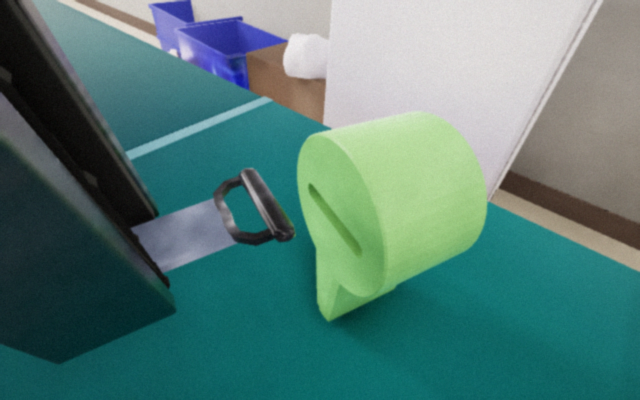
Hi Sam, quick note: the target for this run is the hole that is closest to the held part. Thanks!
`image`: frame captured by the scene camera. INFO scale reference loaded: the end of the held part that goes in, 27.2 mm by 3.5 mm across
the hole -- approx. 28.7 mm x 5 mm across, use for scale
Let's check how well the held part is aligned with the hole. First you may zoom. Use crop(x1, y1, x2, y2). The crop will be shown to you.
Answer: crop(100, 60, 410, 370)
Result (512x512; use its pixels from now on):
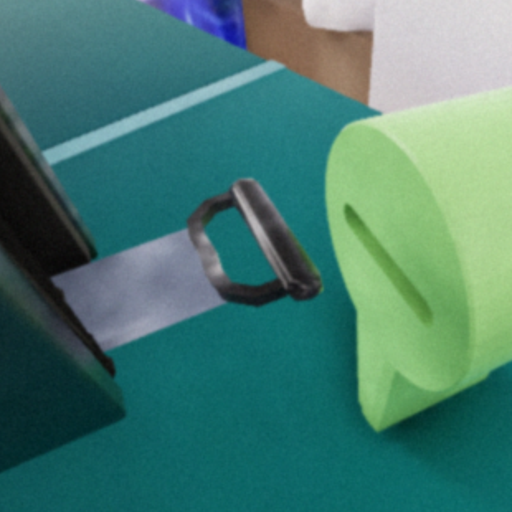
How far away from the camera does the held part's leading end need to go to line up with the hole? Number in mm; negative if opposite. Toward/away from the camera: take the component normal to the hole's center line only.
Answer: 8.0
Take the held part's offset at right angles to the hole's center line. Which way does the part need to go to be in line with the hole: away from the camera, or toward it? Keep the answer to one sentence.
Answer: It needs to go away from the camera.
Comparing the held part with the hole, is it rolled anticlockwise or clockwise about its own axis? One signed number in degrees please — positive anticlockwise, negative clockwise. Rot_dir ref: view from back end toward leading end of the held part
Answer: 4
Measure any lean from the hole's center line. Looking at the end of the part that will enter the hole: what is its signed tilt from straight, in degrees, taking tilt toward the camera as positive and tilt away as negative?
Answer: 6°
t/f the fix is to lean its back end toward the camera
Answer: true
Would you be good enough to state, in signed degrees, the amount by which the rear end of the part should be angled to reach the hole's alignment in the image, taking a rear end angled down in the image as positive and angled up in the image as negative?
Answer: -6°
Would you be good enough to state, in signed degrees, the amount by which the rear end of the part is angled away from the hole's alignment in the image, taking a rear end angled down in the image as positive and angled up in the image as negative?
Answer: +6°
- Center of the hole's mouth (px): [383, 260]
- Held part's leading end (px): [286, 226]
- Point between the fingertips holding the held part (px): [22, 343]
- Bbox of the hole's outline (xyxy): [344, 203, 433, 327]
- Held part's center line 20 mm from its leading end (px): [142, 287]
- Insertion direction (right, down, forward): [0.88, -0.28, 0.38]
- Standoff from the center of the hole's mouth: 15.9 mm
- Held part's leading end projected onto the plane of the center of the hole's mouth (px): [385, 196]
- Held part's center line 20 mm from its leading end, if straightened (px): [134, 271]
